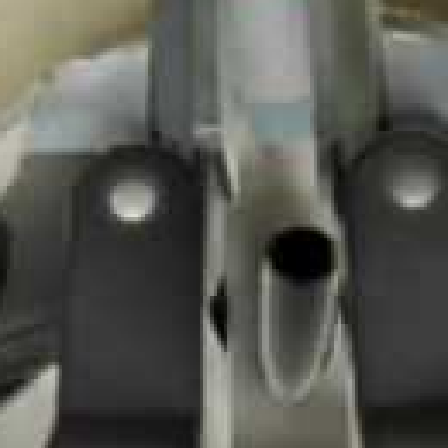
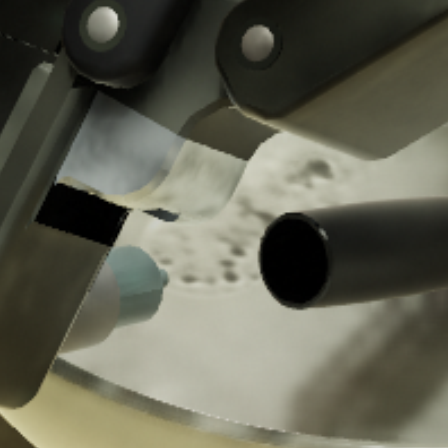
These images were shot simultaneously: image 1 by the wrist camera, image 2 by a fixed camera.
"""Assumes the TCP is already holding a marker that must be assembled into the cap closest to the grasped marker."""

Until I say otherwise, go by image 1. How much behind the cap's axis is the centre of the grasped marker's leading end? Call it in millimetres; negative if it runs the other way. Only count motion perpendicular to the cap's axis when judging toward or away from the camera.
-3.3
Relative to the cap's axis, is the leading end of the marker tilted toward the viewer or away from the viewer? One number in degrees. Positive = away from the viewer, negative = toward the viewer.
-0.1
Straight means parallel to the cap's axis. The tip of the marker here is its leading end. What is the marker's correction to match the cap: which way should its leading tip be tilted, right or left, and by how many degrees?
Left, 4.8 degrees
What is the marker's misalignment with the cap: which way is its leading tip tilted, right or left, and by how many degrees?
Right, 4.8 degrees
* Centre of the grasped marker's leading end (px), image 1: [282, 150]
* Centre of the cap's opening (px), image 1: [302, 253]
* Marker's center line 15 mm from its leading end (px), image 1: [276, 77]
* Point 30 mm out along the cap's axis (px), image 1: [312, 137]
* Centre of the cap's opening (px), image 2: [294, 261]
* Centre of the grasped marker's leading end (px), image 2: [164, 277]
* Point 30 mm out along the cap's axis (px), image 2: [134, 282]
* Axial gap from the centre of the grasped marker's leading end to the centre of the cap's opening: 30.4 mm
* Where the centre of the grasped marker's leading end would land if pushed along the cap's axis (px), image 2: [326, 256]
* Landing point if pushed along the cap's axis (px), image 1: [276, 268]
